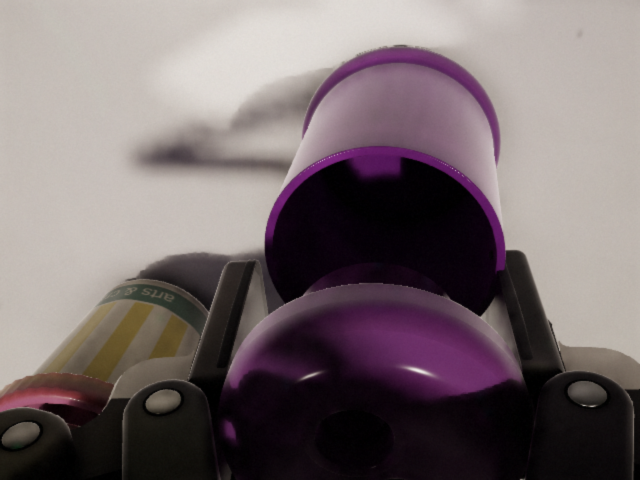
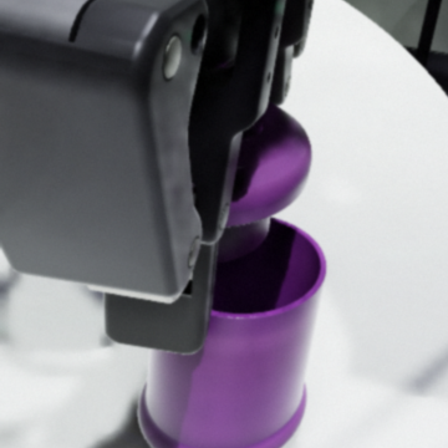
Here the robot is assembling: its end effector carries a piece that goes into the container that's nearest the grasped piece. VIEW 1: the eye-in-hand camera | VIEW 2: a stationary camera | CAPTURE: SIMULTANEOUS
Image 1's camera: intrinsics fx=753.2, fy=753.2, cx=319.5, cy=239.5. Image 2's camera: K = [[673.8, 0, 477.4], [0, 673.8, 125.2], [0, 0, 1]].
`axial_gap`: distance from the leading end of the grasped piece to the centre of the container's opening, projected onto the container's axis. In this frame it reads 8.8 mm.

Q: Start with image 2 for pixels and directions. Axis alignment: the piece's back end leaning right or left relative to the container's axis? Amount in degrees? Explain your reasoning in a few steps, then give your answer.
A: Leading end at (210, 224)
10 mm back along its center line: (211, 193)
If it were straight, that would be at (213, 191)
The difference has a component of 1.6 px left
At about 4.28 px/mm, that's 1.6 / 4.28 = 0.4 mm
Its back end leans asin(0.4 / 10) = 2° that way, so its leading end points right
Answer: Left, 2°
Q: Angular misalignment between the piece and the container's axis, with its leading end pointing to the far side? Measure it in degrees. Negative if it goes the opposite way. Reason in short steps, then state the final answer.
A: If it were straight, the piece would be seen about 54° from end-on
It's seen about 50° from end-on
Its back end leans 54 - 50 = 4° to the near side, so its leading end points to the far side
Answer: 4
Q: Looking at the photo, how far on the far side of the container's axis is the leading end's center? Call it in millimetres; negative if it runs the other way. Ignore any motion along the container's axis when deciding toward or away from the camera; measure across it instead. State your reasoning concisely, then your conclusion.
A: Image 2: leading end at (210, 224), container at (244, 260)
Image 1: leading end at (375, 332), container at (382, 258)
Let g be the gap along the axis, d the offset away from image 2's camera, and s the offset to the right in image 2
s ≈ -9.4 mm
In image 2 it looks 8.5 mm out along the axis: 0.78 g + 0.63 d + 0.02 s = 8.5
In image 1 it looks 0.8 mm across the axis (right is positive): -0.93 d - 0.37 s = 0.8
Solving: g = 8.8 mm, d = 2.9 mm
Answer: 2.9
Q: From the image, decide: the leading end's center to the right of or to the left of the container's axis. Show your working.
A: Leading end at (210, 224), container at (244, 260)
Gap along the axis ≈ 8.8 mm
Pushed straight in, it lands at (207, 251)
Its miss has a component of 38.2 px left
Scale that way ≈ 4.05 px/mm
Offset = 38.2 / 4.05 = 9.4 mm
Answer: Left
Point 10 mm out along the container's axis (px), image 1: (377, 289)
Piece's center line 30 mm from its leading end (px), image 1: (372, 466)
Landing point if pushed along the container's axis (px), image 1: (379, 304)
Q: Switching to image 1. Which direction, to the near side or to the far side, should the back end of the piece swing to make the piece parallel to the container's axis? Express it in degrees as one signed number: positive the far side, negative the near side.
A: -1
